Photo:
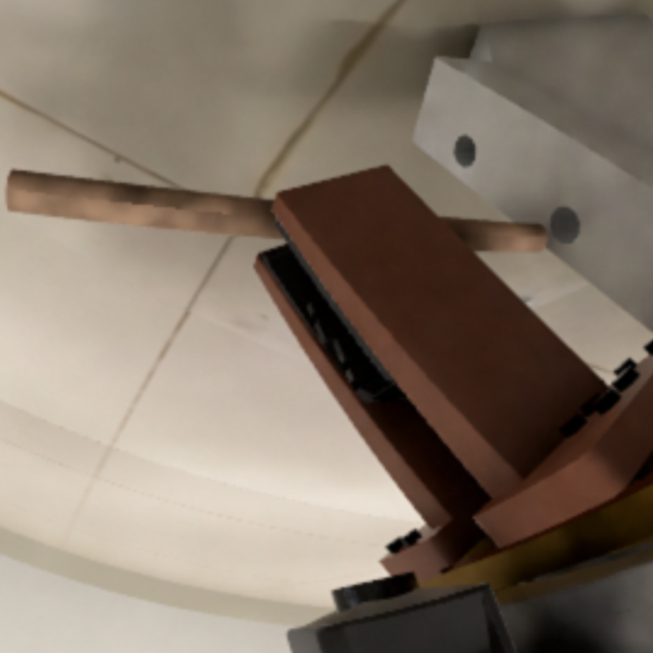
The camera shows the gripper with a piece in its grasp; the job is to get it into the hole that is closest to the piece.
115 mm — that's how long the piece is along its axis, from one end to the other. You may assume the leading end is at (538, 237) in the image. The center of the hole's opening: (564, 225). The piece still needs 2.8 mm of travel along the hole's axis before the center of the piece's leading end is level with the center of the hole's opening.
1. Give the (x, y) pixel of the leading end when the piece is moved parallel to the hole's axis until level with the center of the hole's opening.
(545, 236)

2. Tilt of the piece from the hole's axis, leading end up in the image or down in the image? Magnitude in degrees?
down, 12.4°

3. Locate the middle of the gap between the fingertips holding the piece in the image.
(322, 219)

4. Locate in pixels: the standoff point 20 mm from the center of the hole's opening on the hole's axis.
(509, 237)

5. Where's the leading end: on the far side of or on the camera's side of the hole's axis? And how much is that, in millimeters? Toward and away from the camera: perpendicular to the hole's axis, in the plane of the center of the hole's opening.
far side, 6.7 mm

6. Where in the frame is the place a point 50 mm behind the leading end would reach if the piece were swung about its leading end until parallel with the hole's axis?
(364, 275)

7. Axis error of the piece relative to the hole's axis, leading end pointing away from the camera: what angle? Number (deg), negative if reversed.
-8.4

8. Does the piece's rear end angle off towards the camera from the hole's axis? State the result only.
no
